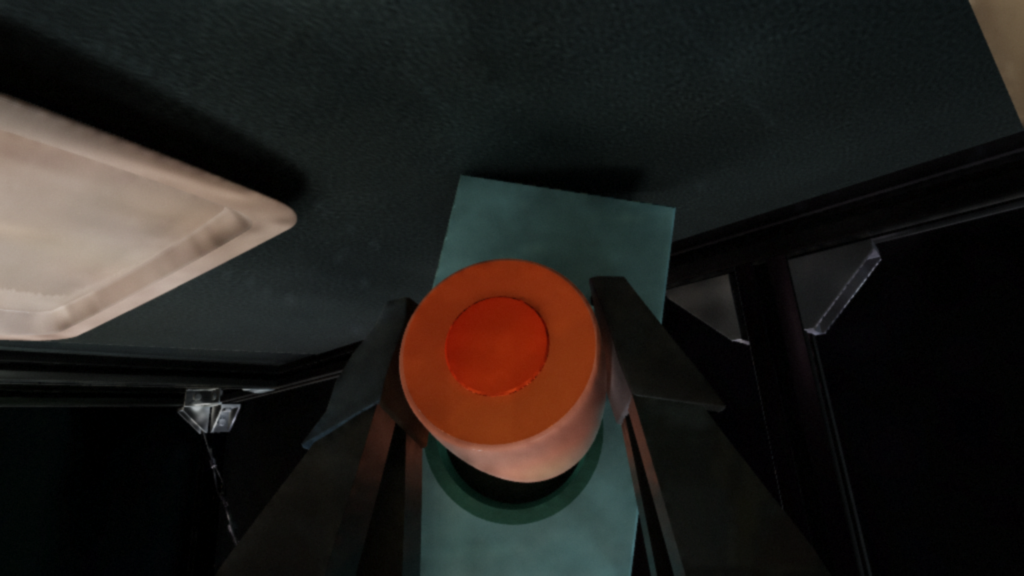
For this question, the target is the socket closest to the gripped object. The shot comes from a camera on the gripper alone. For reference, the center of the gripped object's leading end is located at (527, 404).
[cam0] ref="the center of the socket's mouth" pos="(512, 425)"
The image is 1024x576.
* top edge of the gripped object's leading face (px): (529, 336)
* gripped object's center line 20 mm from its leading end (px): (514, 379)
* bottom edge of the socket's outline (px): (512, 509)
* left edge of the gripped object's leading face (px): (456, 407)
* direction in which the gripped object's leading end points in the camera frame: [0.17, 0.47, 0.87]

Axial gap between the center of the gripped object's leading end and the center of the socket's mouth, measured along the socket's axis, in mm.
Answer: Hard to tell from nearly end-on: probably 11 to 26 mm. A side view would help.
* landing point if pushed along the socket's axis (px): (529, 407)
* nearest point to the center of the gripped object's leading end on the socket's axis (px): (509, 424)
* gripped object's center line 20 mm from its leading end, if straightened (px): (525, 399)

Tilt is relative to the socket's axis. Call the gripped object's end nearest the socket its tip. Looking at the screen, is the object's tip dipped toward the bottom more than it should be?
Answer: Yes

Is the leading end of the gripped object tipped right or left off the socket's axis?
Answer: right

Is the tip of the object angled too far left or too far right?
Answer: Too far right

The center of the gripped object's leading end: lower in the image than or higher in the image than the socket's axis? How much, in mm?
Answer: 4.8 mm higher

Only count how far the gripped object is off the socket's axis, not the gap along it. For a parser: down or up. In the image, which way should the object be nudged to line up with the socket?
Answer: down
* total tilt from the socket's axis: 14 deg
